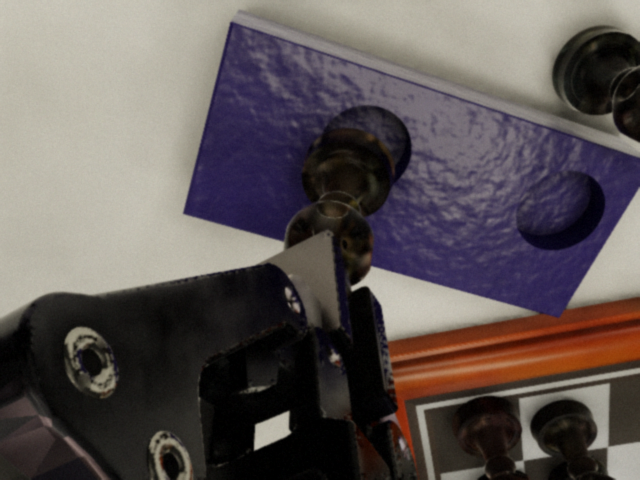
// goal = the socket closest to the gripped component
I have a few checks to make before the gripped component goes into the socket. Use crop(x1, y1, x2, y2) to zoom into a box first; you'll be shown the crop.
crop(240, 70, 450, 280)
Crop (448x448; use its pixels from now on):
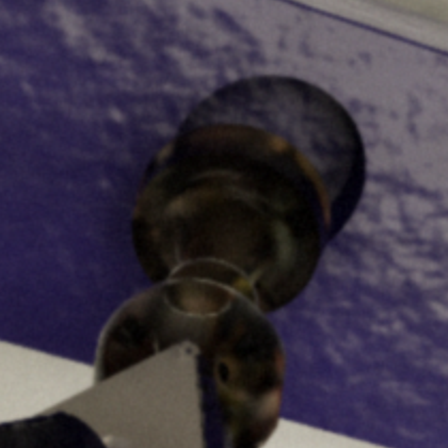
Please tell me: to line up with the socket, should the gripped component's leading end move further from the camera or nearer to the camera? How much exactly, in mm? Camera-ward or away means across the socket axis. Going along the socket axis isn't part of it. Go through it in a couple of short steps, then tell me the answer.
Leading end at (234, 209), socket at (266, 173)
Gap along the axis ≈ 4.4 mm
Pushed straight in, it lands at (232, 199)
Its miss has a component of 17.8 px further from the camera
Scale that way ≈ 5.99 px/mm
Offset = 17.8 / 5.99 = 3.0 mm
Answer: 3.0 mm nearer
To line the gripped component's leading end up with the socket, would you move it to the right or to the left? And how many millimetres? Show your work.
Leading end at (234, 209), socket at (266, 173)
Gap along the axis ≈ 4.4 mm
Pushed straight in, it lands at (232, 199)
Its miss has a component of 38.9 px to the left
Scale that way ≈ 6.39 px/mm
Offset = 38.9 / 6.39 = 6.1 mm
Answer: 6.1 mm right
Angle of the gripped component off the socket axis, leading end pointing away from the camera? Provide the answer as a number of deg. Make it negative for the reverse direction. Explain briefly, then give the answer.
Leading end at (234, 209)
30 mm back along its center line: (202, 313)
If it were straight, that would be at (248, 291)
The difference has a component of 14.9 px further from the camera
At about 6.67 px/mm, that's 14.9 / 6.67 = 2.2 mm
Its tail end leans asin(2.2 / 30) = 4° that way, so its leading end points nearer to the camera
Answer: -4
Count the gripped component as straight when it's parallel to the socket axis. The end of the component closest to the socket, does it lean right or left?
It leans right.
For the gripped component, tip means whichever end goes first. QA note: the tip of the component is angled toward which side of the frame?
Right
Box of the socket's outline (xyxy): [167, 75, 365, 264]
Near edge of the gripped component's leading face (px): (212, 120)
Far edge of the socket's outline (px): (284, 262)
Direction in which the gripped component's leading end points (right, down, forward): [0.18, -0.57, 0.80]
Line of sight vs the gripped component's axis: 29°
